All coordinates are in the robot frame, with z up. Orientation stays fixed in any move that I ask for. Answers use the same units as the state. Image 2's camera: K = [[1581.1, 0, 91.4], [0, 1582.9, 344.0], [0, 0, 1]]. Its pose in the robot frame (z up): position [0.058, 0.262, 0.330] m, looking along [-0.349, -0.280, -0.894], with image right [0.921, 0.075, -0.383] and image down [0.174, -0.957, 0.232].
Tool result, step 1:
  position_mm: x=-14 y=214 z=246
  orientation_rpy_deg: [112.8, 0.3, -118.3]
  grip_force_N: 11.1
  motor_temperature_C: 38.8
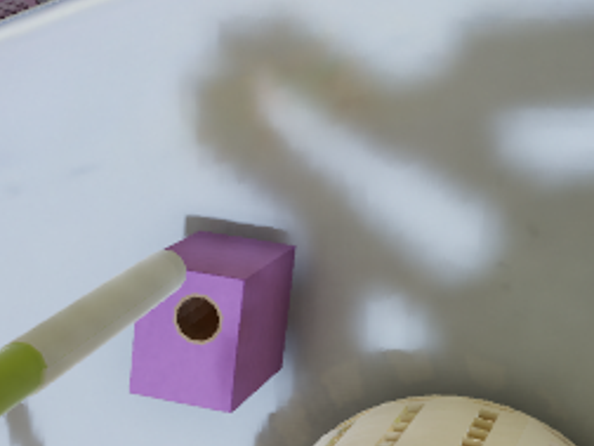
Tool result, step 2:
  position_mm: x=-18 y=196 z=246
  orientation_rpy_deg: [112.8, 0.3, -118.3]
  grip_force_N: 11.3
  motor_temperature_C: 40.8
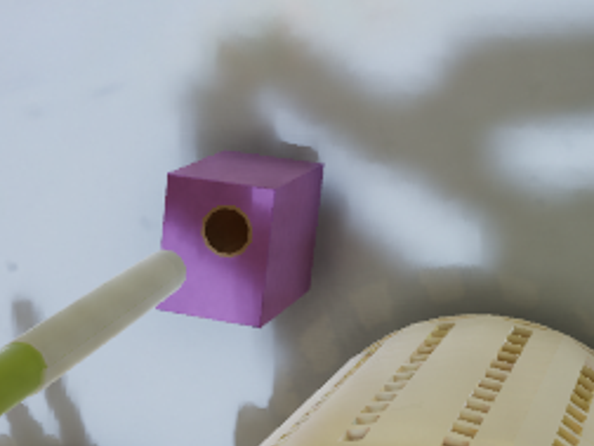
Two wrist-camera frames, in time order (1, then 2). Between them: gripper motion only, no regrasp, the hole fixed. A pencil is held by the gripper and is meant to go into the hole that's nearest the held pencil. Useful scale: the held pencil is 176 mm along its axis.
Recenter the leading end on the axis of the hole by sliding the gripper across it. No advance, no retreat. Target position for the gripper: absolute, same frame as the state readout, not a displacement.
x=-23 y=194 z=246
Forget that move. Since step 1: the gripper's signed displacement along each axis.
x=-4 y=-18 z=0
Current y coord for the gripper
196
